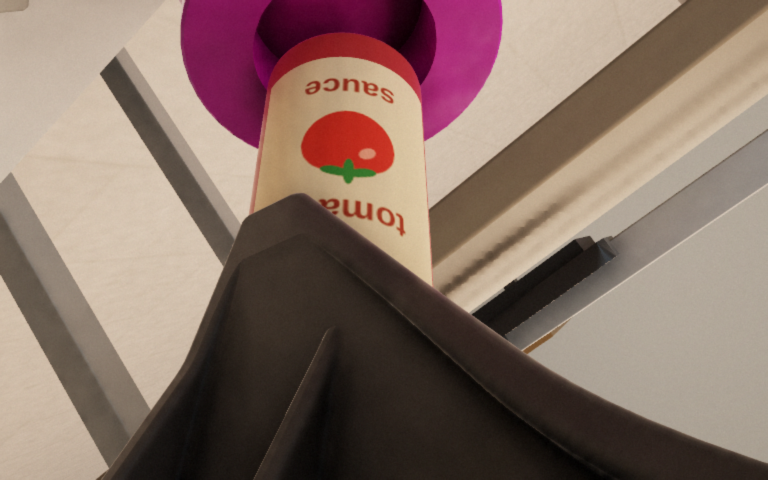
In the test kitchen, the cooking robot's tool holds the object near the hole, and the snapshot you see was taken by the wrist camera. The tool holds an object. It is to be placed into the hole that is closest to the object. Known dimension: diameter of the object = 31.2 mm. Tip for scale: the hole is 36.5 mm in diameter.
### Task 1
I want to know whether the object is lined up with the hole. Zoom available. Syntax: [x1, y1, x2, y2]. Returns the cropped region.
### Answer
[270, 0, 560, 290]
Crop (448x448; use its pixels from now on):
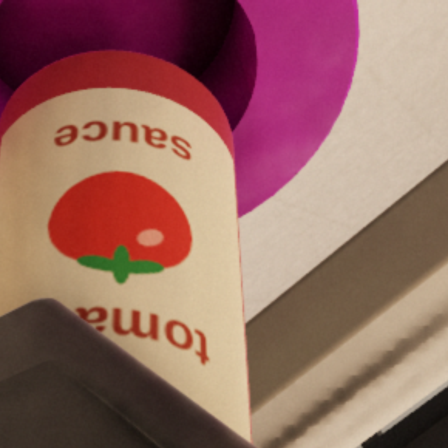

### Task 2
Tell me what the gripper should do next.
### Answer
Swing the object's tail end 8 degrees right, pivoting on its leading end. Move the object 0.8 cm toward the camera. Then guide it straight in.
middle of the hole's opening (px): (117, 81)
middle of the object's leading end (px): (115, 144)
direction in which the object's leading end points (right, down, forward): [-0.01, -0.77, 0.63]
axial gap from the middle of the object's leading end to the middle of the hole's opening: 0.2 cm
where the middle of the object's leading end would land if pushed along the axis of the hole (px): (113, 133)
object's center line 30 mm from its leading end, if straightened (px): (143, 310)
